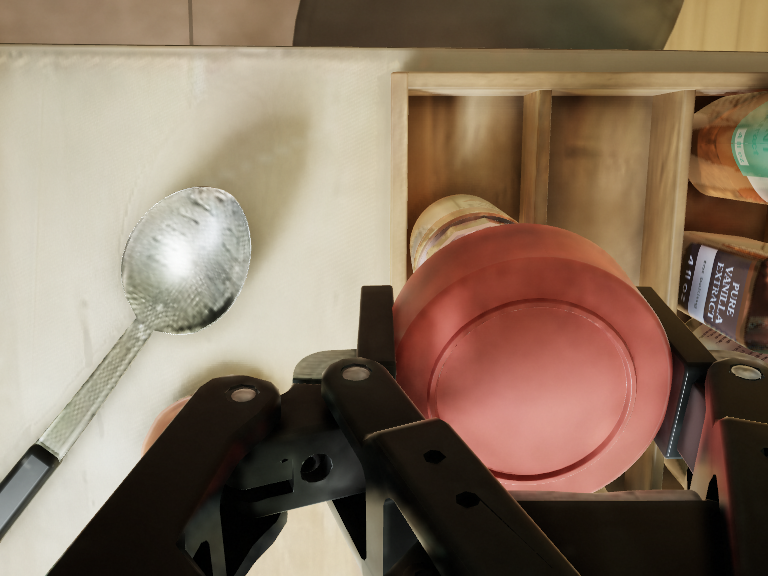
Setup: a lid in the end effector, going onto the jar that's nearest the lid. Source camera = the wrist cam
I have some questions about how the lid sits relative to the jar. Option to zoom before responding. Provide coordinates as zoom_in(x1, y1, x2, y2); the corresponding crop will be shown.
zoom_in(298, 100, 768, 570)
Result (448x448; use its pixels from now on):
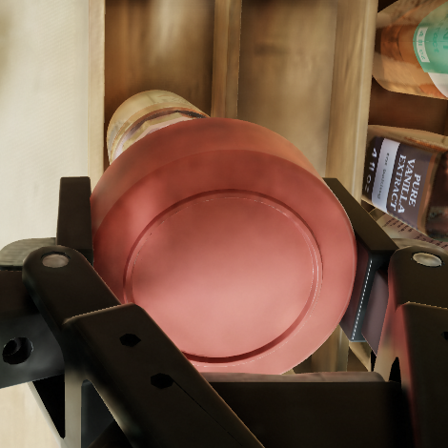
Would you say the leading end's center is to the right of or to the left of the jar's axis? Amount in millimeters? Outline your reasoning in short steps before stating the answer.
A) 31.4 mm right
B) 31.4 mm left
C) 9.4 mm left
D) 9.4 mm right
Leading end at (205, 237), jar at (182, 182)
Gap along the axis ≈ 105.1 mm
Pushed straight on, it lands at (158, 159)
Its miss has a component of 24.9 px left
Scale that way ≈ 2.65 px/mm
Offset = 24.9 / 2.65 = 9.4 mm
Answer: C
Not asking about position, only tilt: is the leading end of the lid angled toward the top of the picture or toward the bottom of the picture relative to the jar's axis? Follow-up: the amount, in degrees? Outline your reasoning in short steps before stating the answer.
Leading end at (205, 237)
20 mm back along its center line: (223, 281)
If it were straight, that would be at (222, 265)
The difference has a component of 16.6 px toward the bottom of the picture
At about 4.8 px/mm, that's 16.6 / 4.8 = 3.5 mm
Its tail end leans asin(3.5 / 20) = 10° that way, so its leading end points toward the top of the picture
Answer: Up, 10°
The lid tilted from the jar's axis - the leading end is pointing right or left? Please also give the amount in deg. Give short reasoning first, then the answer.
Leading end at (205, 237)
20 mm back along its center line: (223, 281)
If it were straight, that would be at (222, 265)
The difference has a component of 1.7 px right
At about 5.04 px/mm, that's 1.7 / 5.04 = 0.3 mm
Its tail end leans asin(0.3 / 20) = 1° that way, so its leading end points left
Answer: Left, 1°
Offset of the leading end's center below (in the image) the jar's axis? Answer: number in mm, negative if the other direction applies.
-8.8
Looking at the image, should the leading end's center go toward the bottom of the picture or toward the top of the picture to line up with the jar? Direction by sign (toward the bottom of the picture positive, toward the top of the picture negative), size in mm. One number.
8.8
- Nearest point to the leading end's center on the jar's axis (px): (245, 274)
